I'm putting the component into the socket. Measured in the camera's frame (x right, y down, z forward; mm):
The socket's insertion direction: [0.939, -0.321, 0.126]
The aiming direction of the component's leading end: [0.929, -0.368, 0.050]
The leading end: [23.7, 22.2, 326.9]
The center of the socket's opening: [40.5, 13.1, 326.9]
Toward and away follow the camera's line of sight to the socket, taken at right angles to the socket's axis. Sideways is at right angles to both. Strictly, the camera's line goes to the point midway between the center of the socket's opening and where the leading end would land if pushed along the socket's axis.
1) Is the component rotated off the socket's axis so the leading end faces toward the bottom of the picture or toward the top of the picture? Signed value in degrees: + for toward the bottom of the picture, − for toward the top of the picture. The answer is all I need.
-2.4
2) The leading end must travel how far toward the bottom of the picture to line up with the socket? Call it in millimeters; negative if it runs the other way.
-2.9
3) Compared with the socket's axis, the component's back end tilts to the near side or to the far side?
far side
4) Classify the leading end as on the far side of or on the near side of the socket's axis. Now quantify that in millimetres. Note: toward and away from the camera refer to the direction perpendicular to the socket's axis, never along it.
far side, 2.6 mm
